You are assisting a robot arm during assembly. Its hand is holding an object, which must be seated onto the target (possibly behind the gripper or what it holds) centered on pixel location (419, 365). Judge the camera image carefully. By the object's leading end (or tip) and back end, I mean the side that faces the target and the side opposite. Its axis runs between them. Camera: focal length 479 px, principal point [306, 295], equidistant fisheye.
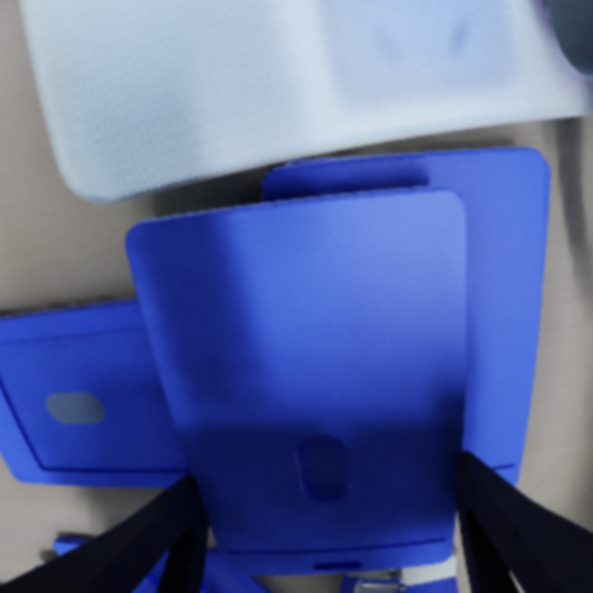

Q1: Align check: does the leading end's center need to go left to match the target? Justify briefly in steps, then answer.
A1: Leading end at [319, 428], target at [419, 365]
Gap along the axis ≈ 16.9 mm
Pushed straight on, it lands at [320, 390]
Its miss has a component of 102.3 px left
Scale that way ≈ 3.73 px/mm
Offset = 102.3 / 3.73 = 27.4 mm
Answer: No
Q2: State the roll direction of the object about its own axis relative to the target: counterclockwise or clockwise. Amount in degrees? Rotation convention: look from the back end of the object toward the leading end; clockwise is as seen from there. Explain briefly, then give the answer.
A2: Across its leading end, its midline runs from [184, 434] to [460, 413]
Matched to the target, that would run from [184, 434] to [460, 413]
So it's rolled about 0°
Answer: 0°
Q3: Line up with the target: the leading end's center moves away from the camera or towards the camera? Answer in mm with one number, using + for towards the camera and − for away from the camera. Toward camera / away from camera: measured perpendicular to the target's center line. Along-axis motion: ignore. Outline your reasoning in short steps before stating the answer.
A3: Leading end at [319, 428], target at [419, 365]
Gap along the axis ≈ 16.9 mm
Pushed straight on, it lands at [320, 390]
Its miss has a component of 8.0 px away from the camera
Scale that way ≈ 3.13 px/mm
Offset = 8.0 / 3.13 = 2.6 mm
Answer: 2.6
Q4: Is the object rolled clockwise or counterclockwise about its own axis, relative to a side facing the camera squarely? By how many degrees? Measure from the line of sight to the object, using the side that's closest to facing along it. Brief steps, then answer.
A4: Across its leading end, its midline runs from [184, 434] to [460, 413]
Square to the camera, that would run from [180, 419] to [458, 429]
So it's rolled about 8° counterclockwise
Answer: Counterclockwise, 8°
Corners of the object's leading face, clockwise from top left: [127, 222], [461, 182], [449, 552], [230, 565]
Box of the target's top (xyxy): [256, 145, 547, 516]
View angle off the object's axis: 37°
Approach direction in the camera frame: [0.03, -0.38, 0.93]
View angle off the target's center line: 32°
